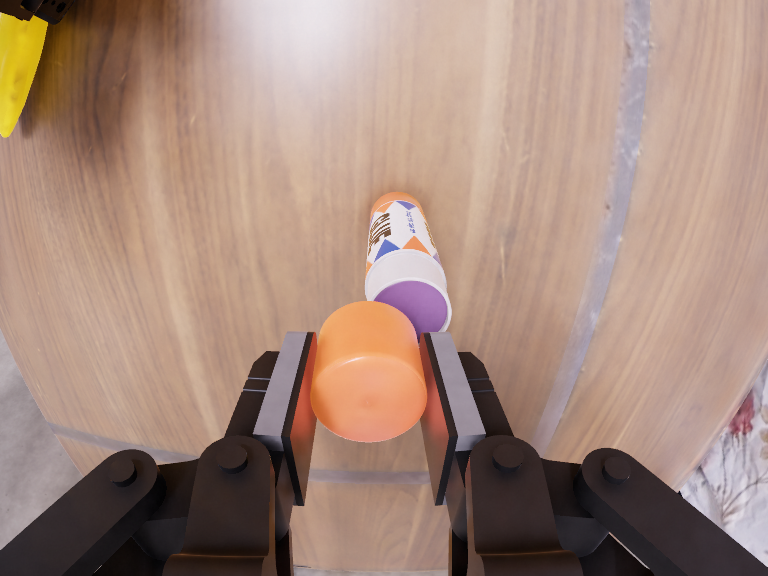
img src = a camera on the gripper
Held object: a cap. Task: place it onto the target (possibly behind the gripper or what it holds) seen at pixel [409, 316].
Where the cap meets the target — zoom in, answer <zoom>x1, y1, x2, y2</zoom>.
<zoom>240, 190, 550, 500</zoom>
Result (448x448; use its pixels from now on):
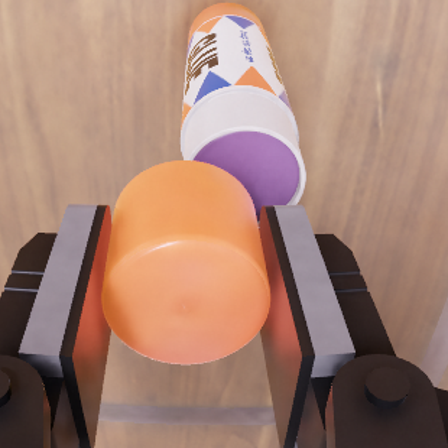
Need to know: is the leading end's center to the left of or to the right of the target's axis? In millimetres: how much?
left, 12.0 mm
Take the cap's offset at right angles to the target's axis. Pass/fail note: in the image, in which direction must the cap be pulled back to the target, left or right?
Right
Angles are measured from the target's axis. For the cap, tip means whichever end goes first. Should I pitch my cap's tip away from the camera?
No.
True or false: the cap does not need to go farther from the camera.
True
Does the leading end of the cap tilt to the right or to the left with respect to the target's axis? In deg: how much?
left, 2°
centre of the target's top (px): [244, 182]
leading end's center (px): [184, 224]
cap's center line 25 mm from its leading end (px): [186, 310]
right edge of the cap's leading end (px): [255, 220]
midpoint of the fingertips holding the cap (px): [185, 272]
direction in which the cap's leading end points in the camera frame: [-0.05, -0.40, 0.91]
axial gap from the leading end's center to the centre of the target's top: 9.0 mm
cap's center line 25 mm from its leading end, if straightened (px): [180, 318]
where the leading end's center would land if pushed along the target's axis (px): [185, 198]
